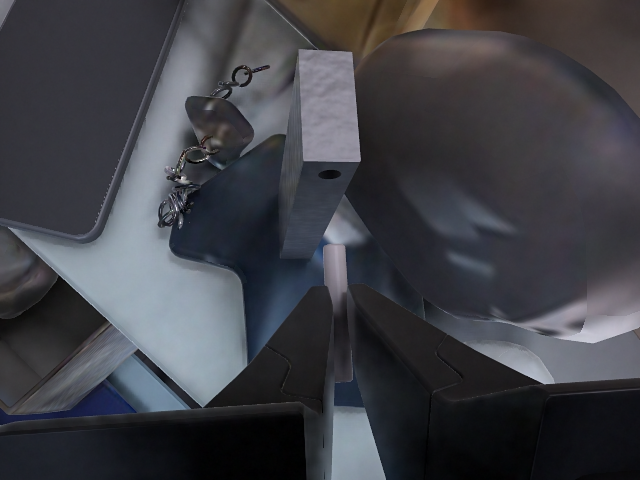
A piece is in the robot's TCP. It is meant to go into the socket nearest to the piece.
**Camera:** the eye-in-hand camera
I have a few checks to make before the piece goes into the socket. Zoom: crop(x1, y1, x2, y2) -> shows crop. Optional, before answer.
crop(170, 100, 490, 420)
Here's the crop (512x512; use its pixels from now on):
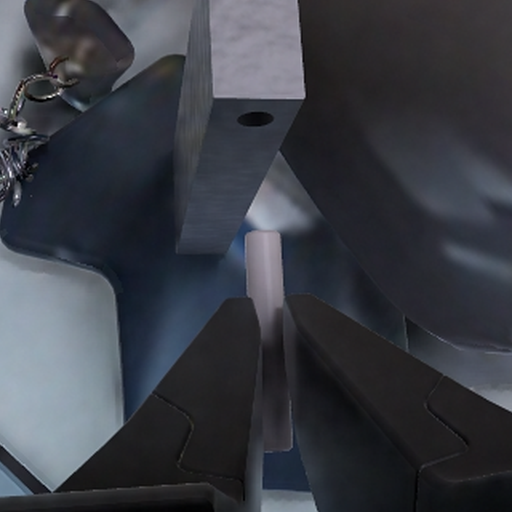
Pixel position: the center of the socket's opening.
(255, 119)
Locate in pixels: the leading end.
(262, 232)
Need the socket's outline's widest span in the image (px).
38
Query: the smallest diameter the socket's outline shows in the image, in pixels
15
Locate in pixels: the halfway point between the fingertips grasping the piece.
(263, 329)
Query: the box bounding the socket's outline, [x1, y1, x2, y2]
[236, 111, 274, 126]
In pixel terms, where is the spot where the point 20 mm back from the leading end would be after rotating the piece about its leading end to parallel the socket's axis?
(269, 361)
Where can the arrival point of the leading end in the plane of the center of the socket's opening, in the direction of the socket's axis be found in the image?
(255, 115)
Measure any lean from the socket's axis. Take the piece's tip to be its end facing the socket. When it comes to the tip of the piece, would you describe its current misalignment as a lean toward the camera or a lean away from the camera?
Toward
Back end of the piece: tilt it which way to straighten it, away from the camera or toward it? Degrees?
Toward the camera, 4°
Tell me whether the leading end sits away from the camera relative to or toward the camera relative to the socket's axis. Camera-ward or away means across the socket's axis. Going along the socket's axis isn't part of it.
toward
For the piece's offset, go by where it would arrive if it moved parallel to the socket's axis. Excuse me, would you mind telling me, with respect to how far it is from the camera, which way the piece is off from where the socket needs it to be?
Too near the camera
